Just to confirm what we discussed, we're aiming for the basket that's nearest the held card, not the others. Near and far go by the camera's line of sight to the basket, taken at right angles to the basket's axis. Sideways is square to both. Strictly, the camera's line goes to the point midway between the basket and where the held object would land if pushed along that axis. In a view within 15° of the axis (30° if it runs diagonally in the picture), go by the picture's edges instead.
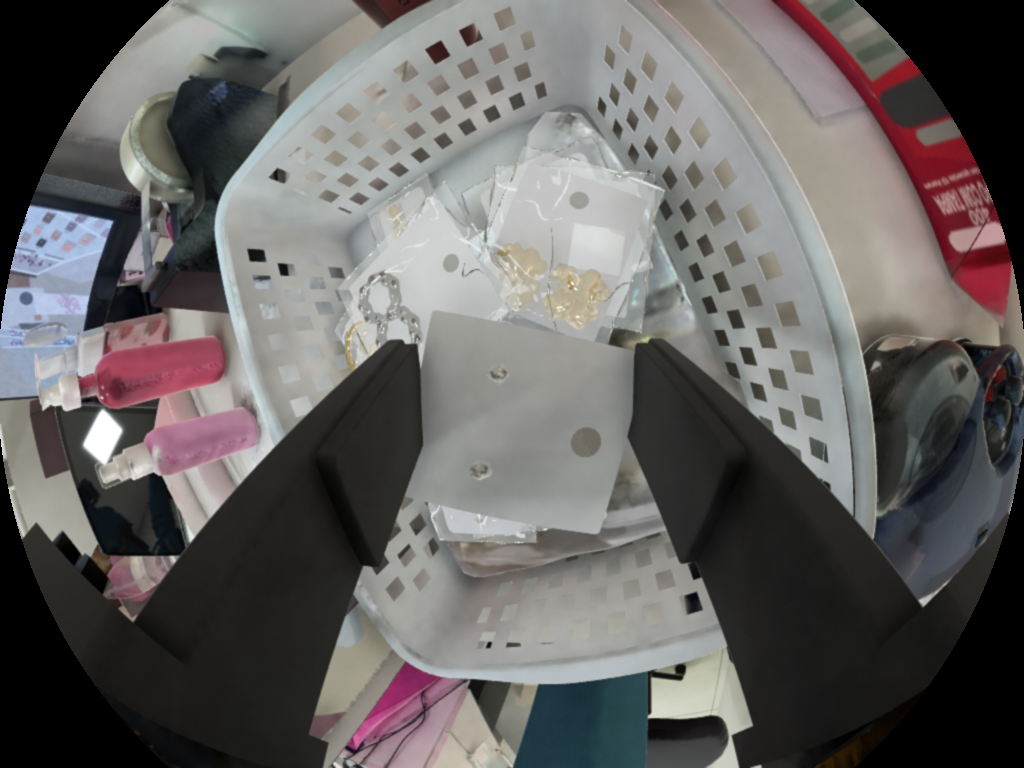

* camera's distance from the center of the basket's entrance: 9.1 cm
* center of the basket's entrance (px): (472, 343)
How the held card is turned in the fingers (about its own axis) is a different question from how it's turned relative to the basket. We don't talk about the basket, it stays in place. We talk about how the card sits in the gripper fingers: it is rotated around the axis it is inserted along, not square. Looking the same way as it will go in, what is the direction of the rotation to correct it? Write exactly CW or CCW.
CCW
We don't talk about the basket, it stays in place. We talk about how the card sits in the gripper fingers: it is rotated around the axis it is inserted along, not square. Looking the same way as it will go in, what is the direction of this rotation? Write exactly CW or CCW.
CW
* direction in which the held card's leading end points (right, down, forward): [0.03, -0.08, 1.00]
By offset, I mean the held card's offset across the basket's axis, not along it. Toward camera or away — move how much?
4.9 mm away from the camera.
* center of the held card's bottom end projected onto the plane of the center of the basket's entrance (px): (531, 415)
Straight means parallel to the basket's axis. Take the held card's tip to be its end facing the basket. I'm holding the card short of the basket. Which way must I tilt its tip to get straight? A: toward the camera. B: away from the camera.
A
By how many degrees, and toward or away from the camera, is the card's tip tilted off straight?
13.9 degrees, away from the camera.
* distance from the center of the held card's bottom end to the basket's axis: 23.5 mm
